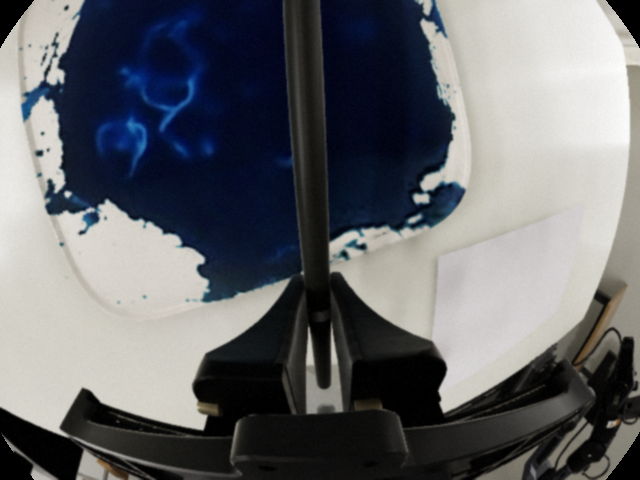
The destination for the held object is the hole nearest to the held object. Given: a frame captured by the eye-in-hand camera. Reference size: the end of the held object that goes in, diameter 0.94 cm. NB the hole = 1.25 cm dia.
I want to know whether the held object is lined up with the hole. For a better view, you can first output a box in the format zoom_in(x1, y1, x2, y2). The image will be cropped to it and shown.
zoom_in(250, 340, 360, 450)
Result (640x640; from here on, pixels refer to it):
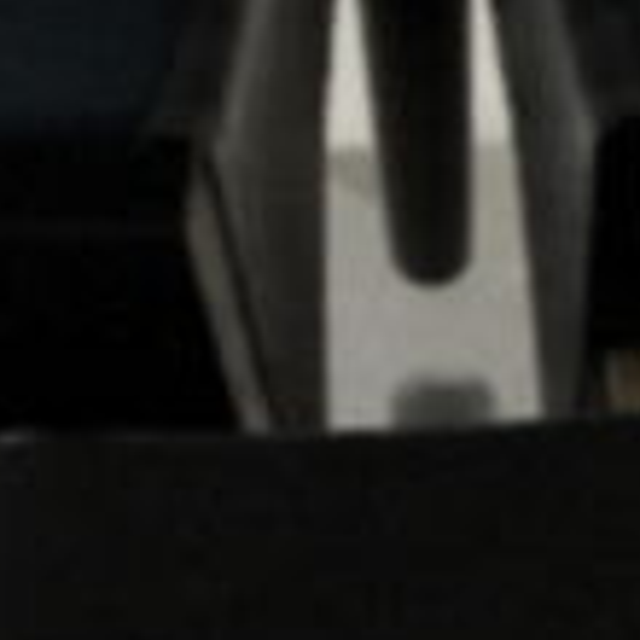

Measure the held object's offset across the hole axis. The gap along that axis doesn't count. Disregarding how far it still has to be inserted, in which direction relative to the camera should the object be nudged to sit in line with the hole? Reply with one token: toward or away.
away

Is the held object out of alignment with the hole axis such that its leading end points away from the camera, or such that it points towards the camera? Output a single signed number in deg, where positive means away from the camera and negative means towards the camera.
0.8

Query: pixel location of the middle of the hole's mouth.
(442, 409)

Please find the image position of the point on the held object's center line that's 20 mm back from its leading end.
(424, 149)

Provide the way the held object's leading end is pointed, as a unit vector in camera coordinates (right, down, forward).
[0.05, 0.92, 0.39]

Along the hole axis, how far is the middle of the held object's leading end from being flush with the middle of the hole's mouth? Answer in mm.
33 mm
